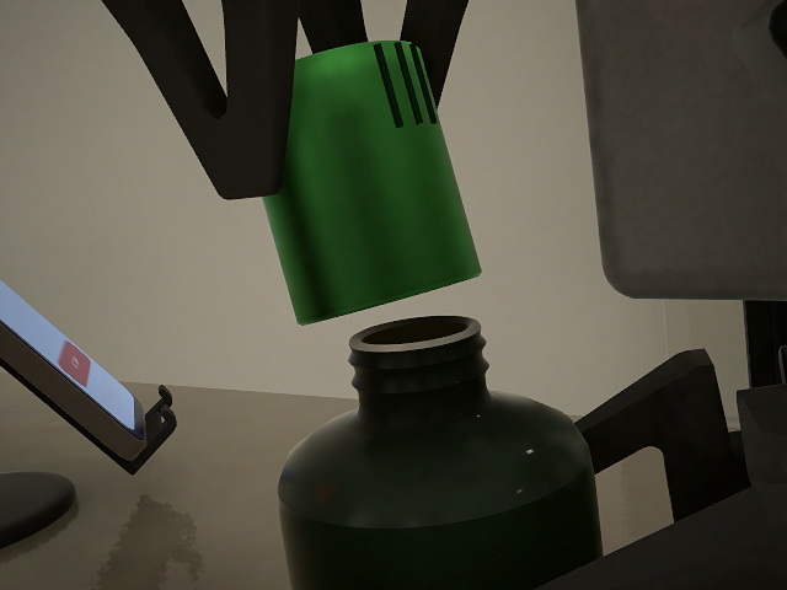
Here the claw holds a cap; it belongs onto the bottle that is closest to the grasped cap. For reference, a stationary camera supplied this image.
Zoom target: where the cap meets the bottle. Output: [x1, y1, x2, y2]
[170, 0, 600, 430]
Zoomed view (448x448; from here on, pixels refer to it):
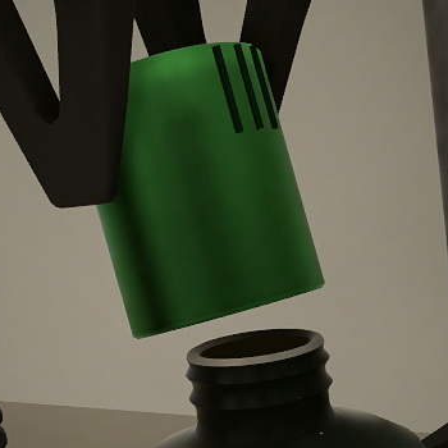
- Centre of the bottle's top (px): (254, 343)
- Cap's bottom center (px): (229, 312)
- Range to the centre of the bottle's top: 18.4 cm
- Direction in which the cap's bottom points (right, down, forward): [0.27, 0.96, 0.02]
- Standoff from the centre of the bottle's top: 0.0054 m
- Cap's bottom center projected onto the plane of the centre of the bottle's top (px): (233, 341)
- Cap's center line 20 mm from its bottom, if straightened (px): (214, 204)

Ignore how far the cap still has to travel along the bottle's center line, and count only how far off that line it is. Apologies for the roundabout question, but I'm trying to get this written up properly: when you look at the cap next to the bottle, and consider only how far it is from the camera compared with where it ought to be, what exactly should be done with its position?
Move it closer to the camera

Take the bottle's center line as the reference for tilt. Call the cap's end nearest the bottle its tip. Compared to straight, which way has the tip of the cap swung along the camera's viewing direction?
Toward the camera

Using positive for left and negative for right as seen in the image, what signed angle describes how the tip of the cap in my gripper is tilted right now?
-8°
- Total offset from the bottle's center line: 0.0056 m
